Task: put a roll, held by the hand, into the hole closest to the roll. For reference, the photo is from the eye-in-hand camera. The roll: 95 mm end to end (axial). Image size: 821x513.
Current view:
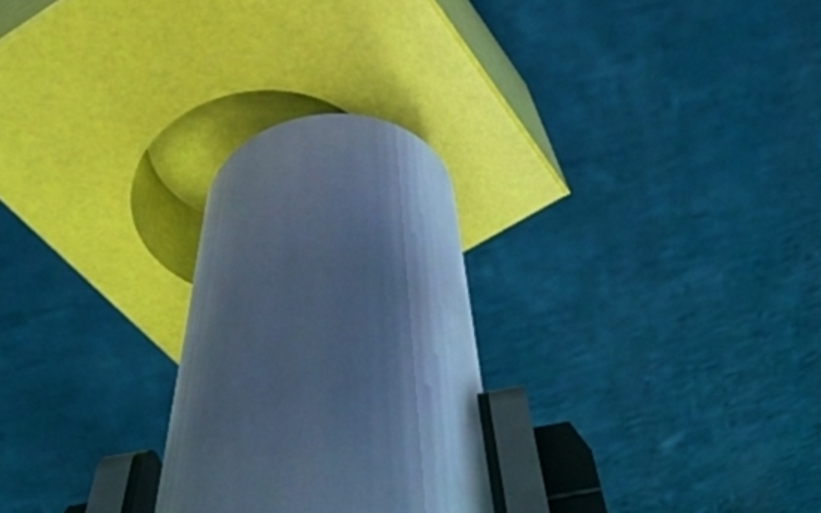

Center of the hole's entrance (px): (262, 199)
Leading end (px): (330, 211)
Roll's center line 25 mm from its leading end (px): (329, 310)
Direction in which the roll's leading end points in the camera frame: [-0.05, -0.53, 0.85]
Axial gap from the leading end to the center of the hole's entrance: 11.1 mm
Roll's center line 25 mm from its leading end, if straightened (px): (335, 302)
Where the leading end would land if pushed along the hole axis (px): (328, 177)
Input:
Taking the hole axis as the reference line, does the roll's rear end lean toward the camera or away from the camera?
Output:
Away
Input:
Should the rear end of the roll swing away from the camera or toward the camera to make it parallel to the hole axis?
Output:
Toward
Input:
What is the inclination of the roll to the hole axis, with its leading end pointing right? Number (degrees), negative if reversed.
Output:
3
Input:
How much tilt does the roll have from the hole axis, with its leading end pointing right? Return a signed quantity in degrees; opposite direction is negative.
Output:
3
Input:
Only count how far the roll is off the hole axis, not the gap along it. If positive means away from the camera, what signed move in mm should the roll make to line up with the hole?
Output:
+4.9 mm
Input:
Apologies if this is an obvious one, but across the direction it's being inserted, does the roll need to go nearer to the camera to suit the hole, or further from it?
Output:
further
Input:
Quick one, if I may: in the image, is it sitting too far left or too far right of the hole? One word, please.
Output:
right
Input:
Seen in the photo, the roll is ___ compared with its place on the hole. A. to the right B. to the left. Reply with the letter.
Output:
A
